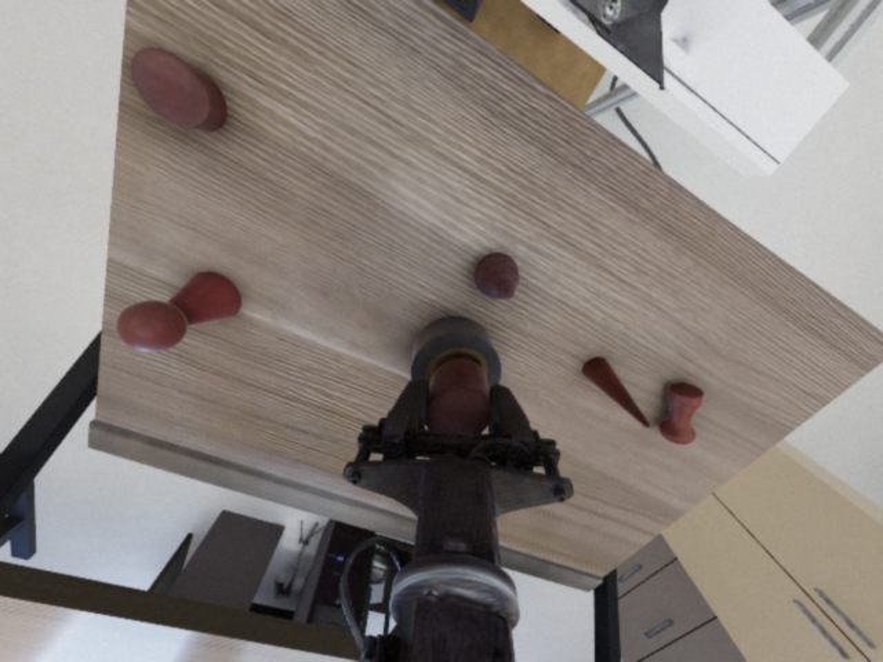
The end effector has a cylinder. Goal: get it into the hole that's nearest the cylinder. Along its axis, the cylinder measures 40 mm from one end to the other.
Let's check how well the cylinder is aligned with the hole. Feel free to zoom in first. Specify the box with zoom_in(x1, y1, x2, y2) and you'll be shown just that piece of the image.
zoom_in(390, 310, 530, 450)
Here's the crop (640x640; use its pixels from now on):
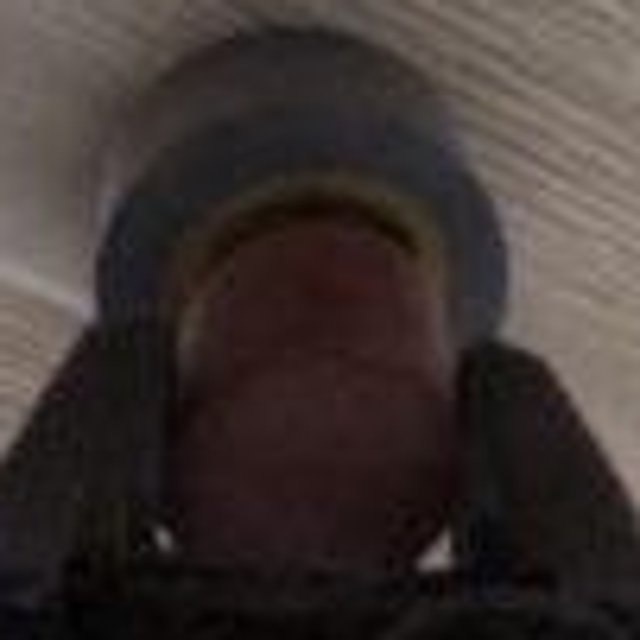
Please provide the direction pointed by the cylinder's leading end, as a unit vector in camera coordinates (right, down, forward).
[0.05, -0.31, 0.95]
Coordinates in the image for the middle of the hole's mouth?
(302, 294)
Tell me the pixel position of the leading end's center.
(311, 334)
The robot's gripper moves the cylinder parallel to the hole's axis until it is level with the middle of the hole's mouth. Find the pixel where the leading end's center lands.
(303, 271)
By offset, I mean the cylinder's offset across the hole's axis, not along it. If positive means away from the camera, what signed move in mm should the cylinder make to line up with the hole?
+4.5 mm
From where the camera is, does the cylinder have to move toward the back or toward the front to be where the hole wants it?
back
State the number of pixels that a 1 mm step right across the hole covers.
5.9
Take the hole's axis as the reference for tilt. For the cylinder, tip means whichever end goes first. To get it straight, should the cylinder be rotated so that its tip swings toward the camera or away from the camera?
Toward the camera
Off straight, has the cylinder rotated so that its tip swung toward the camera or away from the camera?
Away from the camera
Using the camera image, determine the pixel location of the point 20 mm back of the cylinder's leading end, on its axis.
(311, 402)
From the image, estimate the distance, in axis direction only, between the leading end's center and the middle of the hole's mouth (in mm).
18.2 mm
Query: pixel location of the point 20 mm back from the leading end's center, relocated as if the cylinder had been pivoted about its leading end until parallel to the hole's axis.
(322, 416)
